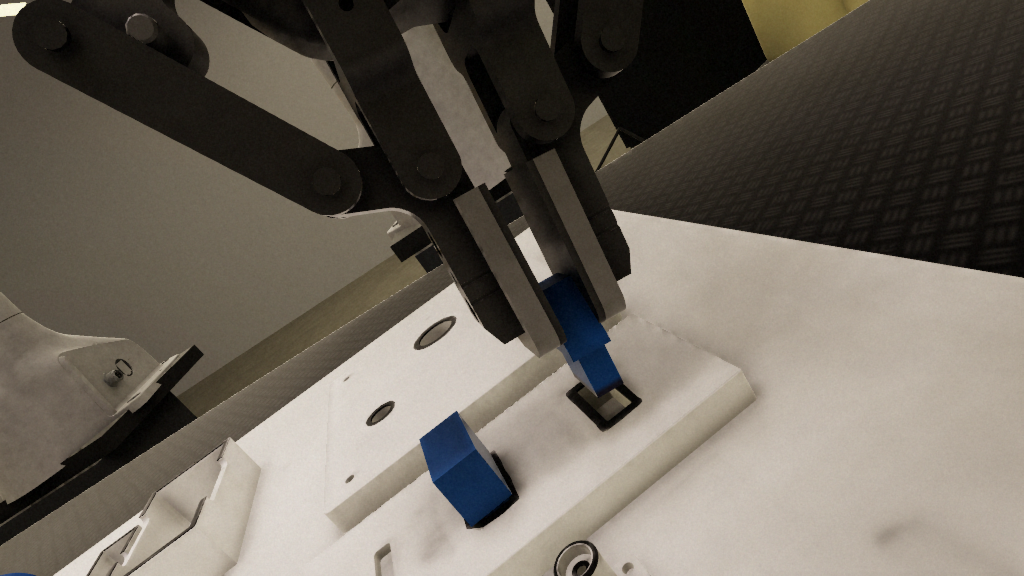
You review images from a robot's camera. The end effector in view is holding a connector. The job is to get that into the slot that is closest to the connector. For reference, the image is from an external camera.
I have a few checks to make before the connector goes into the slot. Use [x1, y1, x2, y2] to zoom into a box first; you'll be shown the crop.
[470, 260, 700, 490]
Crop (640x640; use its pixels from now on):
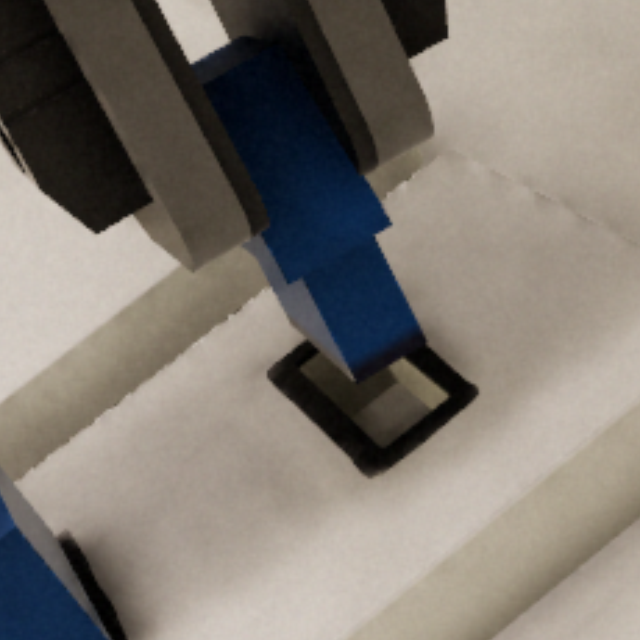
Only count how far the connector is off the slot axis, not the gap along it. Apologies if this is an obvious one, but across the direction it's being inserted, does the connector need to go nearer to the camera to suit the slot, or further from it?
further
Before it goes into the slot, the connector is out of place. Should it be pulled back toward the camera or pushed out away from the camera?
Pushed out
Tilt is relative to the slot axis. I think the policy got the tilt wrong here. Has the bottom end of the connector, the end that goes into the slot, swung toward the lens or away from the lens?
toward
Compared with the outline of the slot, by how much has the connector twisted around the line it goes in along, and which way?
Clockwise, 2°.
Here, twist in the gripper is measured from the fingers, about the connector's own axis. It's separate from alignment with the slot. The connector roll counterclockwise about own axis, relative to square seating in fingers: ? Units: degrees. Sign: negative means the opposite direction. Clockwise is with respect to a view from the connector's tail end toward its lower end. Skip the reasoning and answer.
-2
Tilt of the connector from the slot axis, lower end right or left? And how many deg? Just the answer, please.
6 degrees left
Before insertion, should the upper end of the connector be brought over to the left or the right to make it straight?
left
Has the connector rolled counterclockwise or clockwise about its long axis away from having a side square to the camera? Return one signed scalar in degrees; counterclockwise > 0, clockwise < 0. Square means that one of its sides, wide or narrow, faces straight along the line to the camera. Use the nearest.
10
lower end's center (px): [355, 332]
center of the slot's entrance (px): [367, 378]
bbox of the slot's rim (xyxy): [292, 315, 453, 450]
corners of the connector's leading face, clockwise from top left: [290, 324], [353, 287], [428, 342], [357, 384]
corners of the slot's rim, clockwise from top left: [292, 364], [355, 315], [453, 394], [382, 450]
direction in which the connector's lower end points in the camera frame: [0.46, 0.87, 0.18]
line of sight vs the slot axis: 57 degrees
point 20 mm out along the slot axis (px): [254, 209]
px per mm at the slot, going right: 11.2
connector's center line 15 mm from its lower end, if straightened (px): [264, 196]
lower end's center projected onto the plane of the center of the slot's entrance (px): [406, 409]
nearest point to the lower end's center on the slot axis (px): [318, 304]
